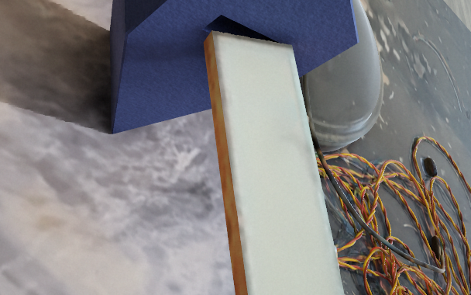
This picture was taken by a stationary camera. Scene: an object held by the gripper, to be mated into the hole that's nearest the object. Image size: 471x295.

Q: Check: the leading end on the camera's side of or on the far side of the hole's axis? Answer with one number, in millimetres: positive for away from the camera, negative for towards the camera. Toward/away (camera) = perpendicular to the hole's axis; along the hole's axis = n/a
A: -0.2
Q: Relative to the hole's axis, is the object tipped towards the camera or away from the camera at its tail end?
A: Away
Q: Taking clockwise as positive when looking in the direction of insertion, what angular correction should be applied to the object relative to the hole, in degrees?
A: 16°
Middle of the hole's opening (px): (247, 39)
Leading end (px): (248, 43)
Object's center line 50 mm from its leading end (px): (275, 202)
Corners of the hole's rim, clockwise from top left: (201, 29), (221, 14), (290, 48), (271, 60)
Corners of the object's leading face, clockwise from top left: (211, 30), (291, 44), (281, 55), (203, 41)
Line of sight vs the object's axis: 57 deg
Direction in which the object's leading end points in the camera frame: [-0.11, -0.89, 0.45]
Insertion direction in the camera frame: [-0.09, -0.87, 0.48]
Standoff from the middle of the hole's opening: 1.6 mm
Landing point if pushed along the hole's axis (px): (247, 38)
